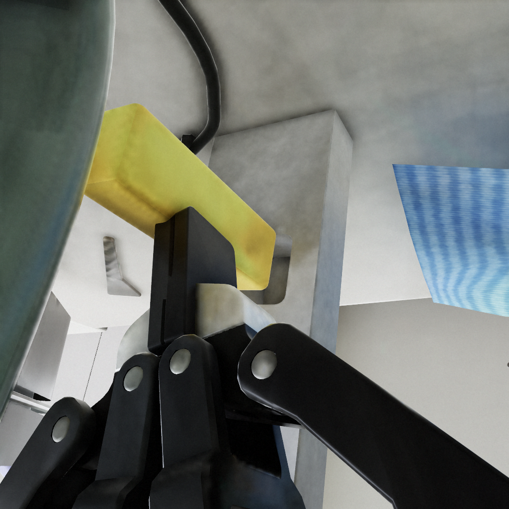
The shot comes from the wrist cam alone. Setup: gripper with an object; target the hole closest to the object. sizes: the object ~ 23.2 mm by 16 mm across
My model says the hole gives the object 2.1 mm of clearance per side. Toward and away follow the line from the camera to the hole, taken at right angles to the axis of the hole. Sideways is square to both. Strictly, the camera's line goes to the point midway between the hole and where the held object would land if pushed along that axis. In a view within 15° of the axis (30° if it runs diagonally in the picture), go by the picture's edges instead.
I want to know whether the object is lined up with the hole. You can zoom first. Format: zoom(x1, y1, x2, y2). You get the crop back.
zoom(20, 60, 320, 360)
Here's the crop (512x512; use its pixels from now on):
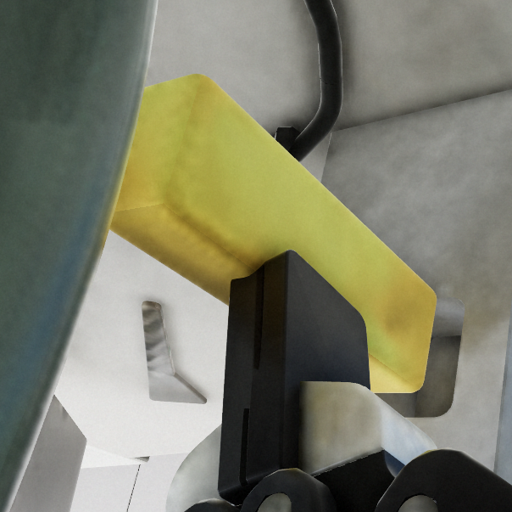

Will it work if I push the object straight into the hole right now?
Yes. It's lined up and straight, so guide it straight in.

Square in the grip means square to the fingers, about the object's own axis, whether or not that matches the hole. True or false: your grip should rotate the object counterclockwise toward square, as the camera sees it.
True

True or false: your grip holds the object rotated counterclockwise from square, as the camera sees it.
False

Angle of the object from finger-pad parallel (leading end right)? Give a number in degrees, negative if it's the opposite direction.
-1

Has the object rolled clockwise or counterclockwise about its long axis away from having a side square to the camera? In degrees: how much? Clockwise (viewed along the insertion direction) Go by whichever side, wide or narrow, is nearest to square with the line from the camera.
counterclockwise, 35 deg
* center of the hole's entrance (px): x=416, y=357
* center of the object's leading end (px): x=402, y=344
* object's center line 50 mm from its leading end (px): x=251, y=226
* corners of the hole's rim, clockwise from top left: x=386, y=303, x=466, y=295, x=451, y=416, x=366, y=418
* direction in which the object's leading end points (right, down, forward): [0.49, 0.39, 0.78]
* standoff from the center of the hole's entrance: 6 mm
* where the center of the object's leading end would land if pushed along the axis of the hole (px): x=416, y=356
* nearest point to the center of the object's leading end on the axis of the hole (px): x=402, y=345
